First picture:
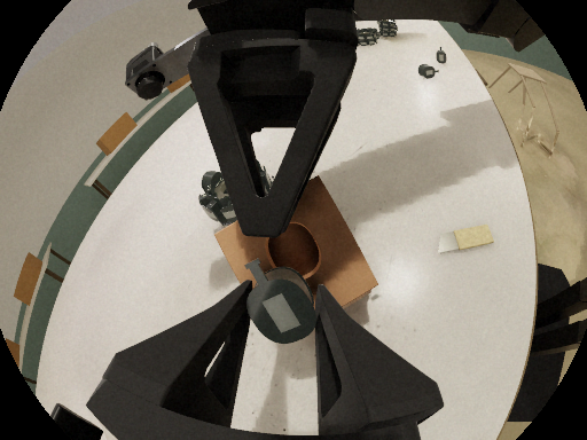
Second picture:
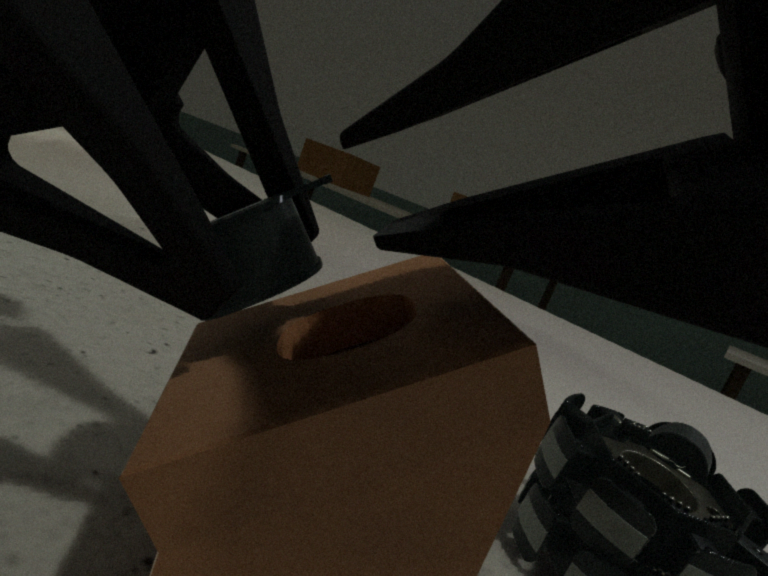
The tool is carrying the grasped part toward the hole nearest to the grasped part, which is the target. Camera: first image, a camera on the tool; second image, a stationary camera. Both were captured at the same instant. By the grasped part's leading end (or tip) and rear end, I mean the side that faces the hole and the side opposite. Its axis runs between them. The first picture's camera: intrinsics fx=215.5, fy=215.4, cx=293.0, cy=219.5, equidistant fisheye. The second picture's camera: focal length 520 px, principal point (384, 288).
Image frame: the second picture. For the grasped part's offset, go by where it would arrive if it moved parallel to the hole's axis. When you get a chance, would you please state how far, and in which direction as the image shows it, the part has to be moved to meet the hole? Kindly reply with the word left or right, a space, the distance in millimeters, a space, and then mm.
right 16.4 mm

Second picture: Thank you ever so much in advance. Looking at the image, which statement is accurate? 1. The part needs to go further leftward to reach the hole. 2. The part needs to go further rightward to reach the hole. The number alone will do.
2

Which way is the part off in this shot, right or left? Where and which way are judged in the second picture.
It's off to the left.

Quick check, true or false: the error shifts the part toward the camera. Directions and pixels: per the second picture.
False

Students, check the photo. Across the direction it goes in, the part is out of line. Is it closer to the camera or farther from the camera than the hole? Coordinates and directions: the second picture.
Farther

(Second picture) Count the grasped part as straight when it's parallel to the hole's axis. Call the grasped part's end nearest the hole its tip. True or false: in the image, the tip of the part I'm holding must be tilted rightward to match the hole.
False

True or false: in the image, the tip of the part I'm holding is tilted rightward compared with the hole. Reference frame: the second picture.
True

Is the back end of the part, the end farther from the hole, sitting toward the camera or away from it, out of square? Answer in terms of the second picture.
Away from it

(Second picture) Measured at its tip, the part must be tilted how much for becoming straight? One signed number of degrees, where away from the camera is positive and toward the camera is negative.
+4.3°
